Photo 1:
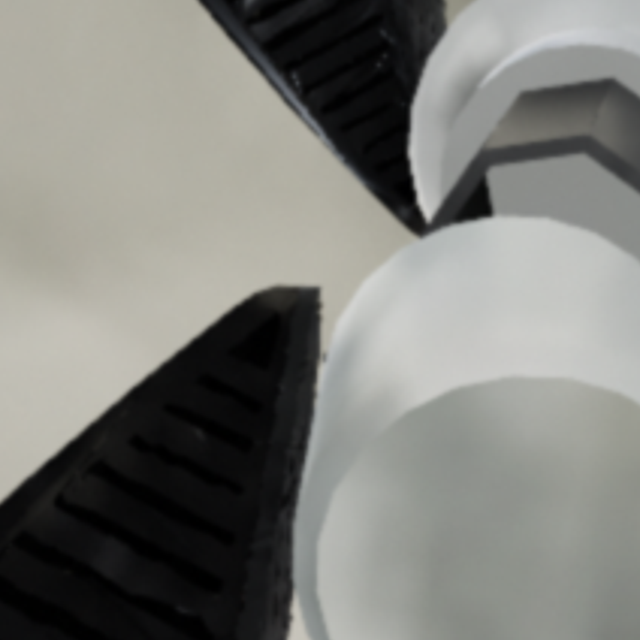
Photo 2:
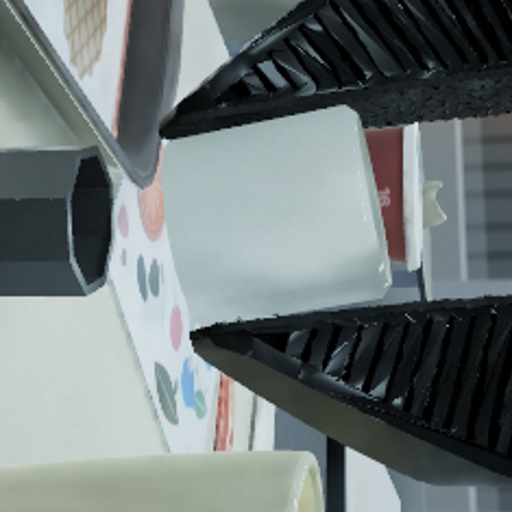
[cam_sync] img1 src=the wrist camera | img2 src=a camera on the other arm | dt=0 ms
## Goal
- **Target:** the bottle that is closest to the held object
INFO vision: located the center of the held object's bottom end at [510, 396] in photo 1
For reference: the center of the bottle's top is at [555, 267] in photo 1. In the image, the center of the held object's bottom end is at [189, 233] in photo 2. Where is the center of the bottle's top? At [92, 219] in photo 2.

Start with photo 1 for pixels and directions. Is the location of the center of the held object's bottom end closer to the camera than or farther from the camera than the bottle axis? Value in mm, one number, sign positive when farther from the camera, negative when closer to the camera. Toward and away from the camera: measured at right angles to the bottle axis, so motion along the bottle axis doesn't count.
6
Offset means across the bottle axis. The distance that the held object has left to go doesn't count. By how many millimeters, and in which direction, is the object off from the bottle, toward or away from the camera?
6 mm away from the camera
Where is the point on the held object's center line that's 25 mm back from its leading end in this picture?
[526, 560]
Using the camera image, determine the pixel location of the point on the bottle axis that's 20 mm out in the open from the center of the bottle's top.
[522, 353]
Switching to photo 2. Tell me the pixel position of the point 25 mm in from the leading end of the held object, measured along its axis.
[364, 201]
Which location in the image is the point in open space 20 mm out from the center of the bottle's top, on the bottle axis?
[232, 218]
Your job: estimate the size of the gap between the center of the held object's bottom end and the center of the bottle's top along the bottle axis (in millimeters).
12 mm
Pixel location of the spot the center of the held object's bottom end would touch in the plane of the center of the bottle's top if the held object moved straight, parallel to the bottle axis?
[105, 234]
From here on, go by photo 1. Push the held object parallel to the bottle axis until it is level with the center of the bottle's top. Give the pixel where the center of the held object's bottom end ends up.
[532, 340]
